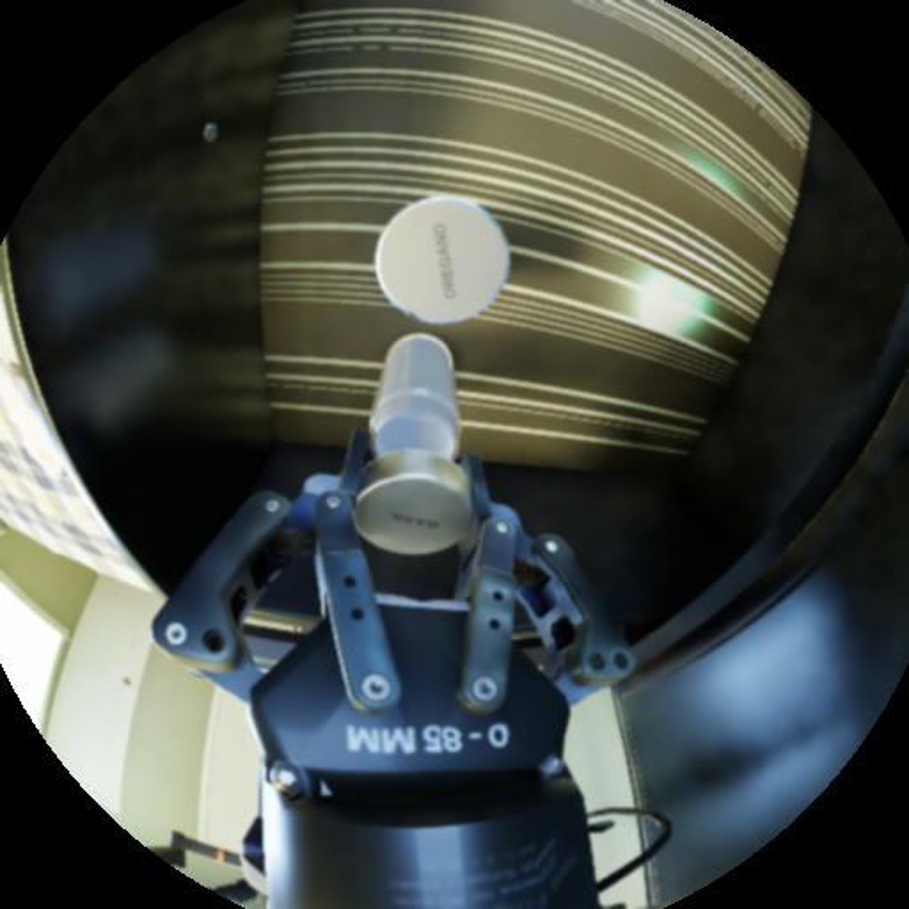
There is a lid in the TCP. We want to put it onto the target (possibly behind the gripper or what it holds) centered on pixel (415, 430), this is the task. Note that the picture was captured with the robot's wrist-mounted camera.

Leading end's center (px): (413, 494)
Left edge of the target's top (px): (370, 428)
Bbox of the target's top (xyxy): [370, 391, 460, 464]
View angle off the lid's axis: 45.8 deg
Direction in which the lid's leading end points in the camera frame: [-0.07, -0.63, 0.77]
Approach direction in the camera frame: [-0.06, -0.64, 0.77]
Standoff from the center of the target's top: 37.1 mm
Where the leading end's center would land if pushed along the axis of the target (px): (415, 436)
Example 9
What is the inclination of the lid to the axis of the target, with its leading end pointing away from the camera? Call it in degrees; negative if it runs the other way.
0.6
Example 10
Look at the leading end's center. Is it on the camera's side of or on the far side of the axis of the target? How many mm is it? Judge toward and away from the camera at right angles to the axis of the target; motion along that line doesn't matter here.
Far side, 3.1 mm
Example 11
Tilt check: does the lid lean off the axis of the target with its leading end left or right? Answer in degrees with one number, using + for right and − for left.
-0.8
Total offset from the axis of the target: 3.1 mm
